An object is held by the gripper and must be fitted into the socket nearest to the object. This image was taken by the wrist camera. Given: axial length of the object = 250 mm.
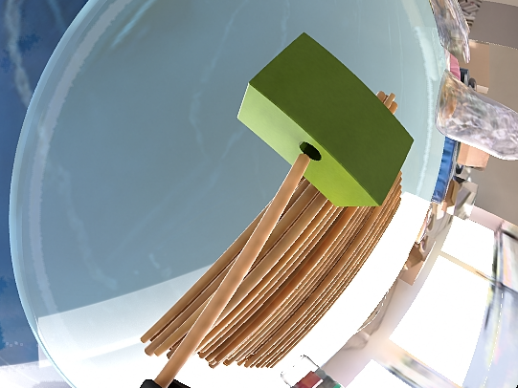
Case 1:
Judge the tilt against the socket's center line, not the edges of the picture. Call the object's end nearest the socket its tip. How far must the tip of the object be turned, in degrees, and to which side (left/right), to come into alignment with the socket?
9 degrees, right

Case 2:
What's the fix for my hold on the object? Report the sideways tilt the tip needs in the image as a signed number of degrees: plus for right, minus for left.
9°
